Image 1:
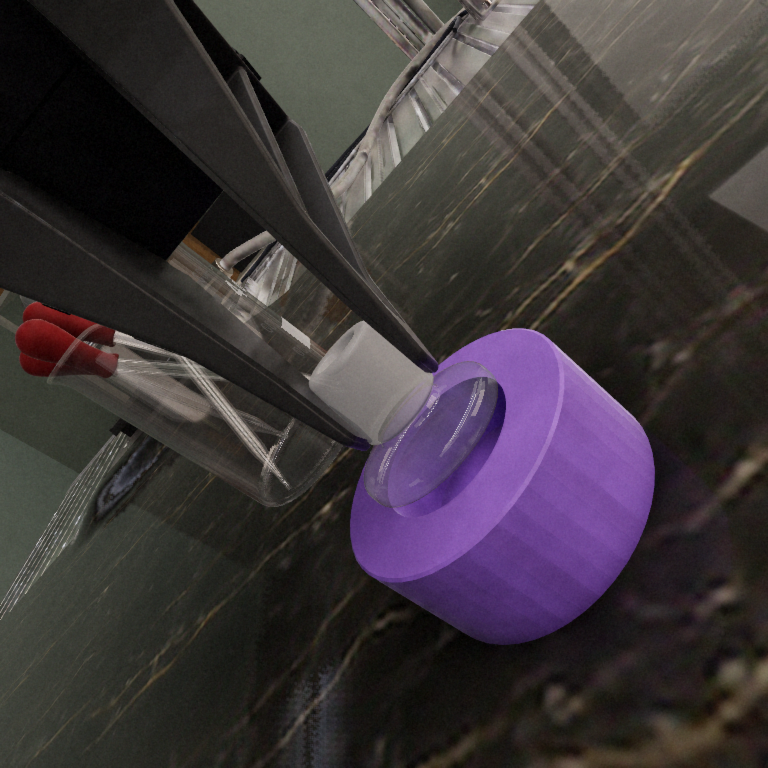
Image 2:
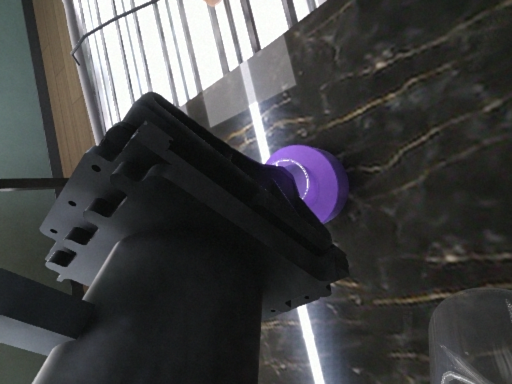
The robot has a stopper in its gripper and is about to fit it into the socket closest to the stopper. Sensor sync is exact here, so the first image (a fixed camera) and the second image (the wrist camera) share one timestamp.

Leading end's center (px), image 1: (438, 440)
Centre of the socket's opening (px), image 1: (443, 444)
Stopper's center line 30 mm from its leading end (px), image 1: (337, 353)
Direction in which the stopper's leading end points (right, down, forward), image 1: [0.73, 0.63, 0.25]
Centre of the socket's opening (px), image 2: (294, 188)
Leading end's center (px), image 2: (286, 182)
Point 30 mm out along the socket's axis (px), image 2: (276, 190)
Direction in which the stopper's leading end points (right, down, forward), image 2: [0.51, -0.19, 0.84]
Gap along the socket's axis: 0.5 cm
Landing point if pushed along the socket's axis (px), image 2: (289, 182)
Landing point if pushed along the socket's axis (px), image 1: (454, 452)
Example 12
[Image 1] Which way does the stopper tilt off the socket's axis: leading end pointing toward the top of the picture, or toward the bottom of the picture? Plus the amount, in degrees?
Down, 4 degrees
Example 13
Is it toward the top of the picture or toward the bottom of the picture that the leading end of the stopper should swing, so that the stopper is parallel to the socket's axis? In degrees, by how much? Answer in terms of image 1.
Up, 4 degrees
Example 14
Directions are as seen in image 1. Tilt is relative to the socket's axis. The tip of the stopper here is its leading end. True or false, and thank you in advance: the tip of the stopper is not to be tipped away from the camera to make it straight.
False
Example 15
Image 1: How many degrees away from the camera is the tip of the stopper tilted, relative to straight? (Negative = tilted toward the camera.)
-7°
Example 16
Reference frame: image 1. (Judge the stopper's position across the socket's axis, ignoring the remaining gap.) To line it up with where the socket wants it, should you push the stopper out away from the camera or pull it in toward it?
Push out
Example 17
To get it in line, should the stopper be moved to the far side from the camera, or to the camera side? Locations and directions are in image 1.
To the far side from the camera, 7 mm.
